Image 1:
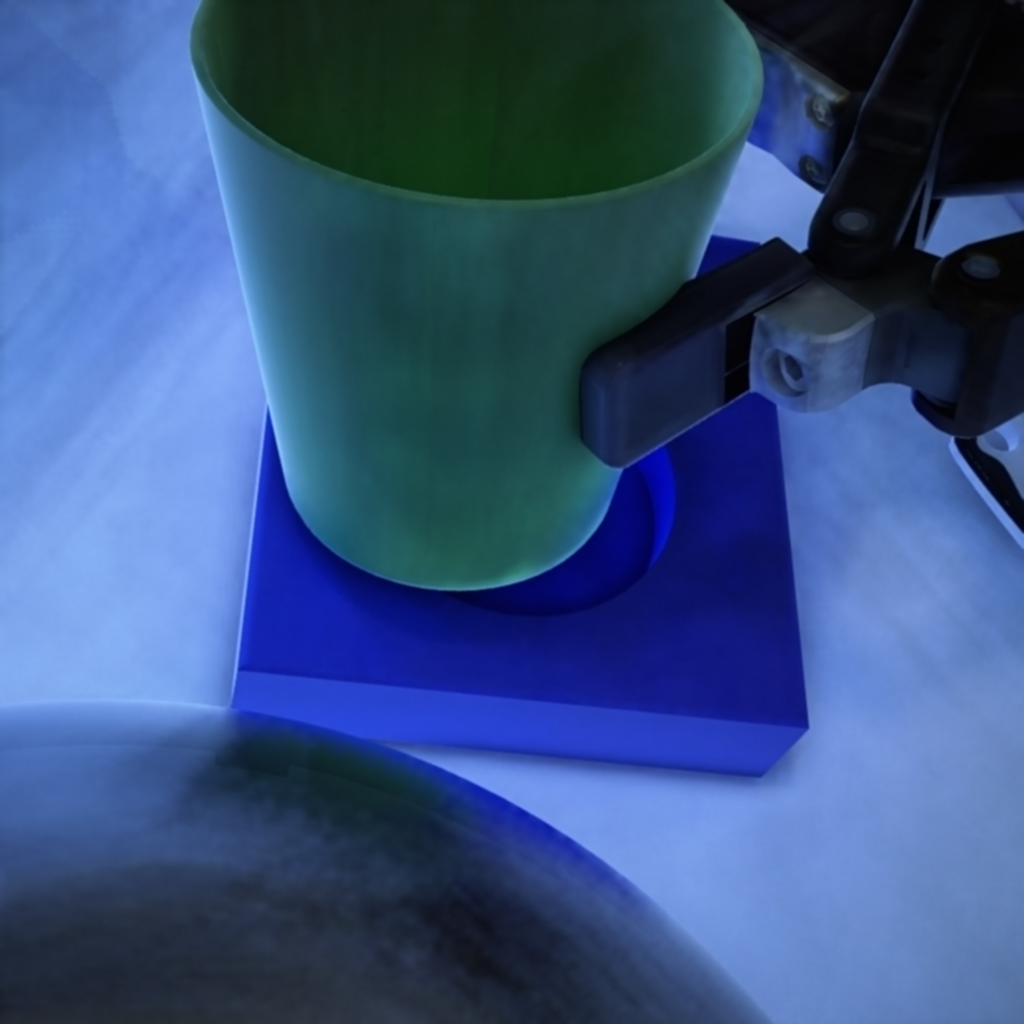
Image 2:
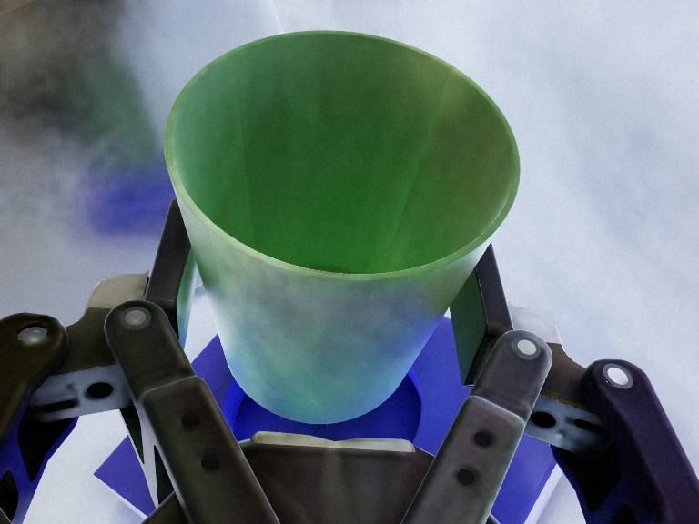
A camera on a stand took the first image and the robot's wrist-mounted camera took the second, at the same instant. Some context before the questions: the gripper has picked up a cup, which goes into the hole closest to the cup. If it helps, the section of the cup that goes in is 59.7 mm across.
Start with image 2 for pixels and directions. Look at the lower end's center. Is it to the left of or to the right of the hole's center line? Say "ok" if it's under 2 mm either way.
right
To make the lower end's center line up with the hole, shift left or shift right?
left
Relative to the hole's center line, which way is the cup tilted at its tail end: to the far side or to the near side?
near side
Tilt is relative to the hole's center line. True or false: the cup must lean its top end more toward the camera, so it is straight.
False
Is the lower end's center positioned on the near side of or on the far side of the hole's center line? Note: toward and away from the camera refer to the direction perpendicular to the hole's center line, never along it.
far side
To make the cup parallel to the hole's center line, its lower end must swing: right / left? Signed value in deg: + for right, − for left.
14
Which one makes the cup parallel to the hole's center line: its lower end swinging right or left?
right
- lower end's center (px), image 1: (449,474)
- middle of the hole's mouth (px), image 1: (517,469)
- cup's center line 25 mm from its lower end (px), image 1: (457,366)
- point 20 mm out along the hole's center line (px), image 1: (542,408)
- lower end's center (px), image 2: (318,340)
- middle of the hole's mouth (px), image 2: (320,405)
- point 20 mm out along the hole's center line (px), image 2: (307,372)
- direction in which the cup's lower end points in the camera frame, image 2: [-0.11, 0.61, 0.78]
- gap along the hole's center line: 9.6 mm
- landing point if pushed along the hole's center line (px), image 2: (323,357)
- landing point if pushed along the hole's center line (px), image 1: (439,501)
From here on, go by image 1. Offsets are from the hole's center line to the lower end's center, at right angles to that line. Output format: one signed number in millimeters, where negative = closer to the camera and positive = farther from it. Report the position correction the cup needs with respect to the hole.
12.9
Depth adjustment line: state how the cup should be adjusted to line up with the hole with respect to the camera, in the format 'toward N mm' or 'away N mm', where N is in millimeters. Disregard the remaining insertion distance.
away 12.9 mm
